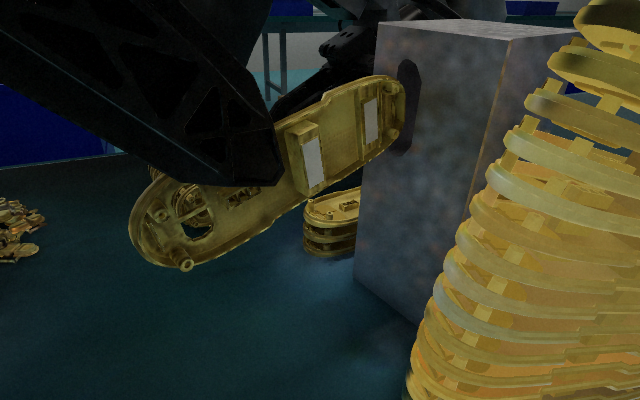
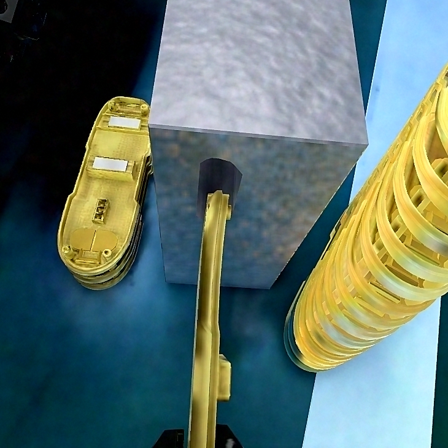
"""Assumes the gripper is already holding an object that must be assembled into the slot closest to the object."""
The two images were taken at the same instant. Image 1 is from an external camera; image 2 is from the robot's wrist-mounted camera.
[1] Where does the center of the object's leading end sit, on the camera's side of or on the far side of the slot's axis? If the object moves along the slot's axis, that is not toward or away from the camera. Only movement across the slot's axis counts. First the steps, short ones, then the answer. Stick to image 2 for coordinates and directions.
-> Image 2: leading end at [217, 194], slot at [217, 193]
Image 1: leading end at [401, 104], slot at [404, 111]
Let g be the gap along the axis, d the offset away from image 2's camera, and s the offset to the right in image 2
s ≈ 0.0 mm
In image 2 it looks 0.2 mm out along the axis: 0.88 g + 0.47 d = 0.2
In image 1 it looks -2.9 mm across the axis (down is positive): 0.92 d + 0.38 s = -2.9
Solving: g = 1.9 mm, d = -3.2 mm
Final answer: Camera's side
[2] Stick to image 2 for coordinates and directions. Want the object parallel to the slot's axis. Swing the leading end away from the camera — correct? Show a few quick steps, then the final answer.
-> If it were straight, the object would be seen about 62° from end-on
It's seen about 74° from end-on
Its back end leans 74 - 62 = 12° away from the camera, so its leading end points towards the camera
Final answer: Yes
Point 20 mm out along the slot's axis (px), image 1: [366, 121]
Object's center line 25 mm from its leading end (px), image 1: [353, 131]
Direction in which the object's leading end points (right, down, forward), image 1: [0.75, -0.48, 0.46]
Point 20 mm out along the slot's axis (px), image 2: [213, 260]
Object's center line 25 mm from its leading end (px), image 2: [212, 287]
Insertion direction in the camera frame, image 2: [0.03, -0.89, 0.46]
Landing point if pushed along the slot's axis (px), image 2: [217, 188]
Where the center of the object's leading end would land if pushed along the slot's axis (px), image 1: [405, 103]
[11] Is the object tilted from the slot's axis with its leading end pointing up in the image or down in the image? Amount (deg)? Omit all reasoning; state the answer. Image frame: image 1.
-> 11° up
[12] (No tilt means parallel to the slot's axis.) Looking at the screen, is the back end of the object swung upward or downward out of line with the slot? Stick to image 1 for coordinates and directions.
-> downward
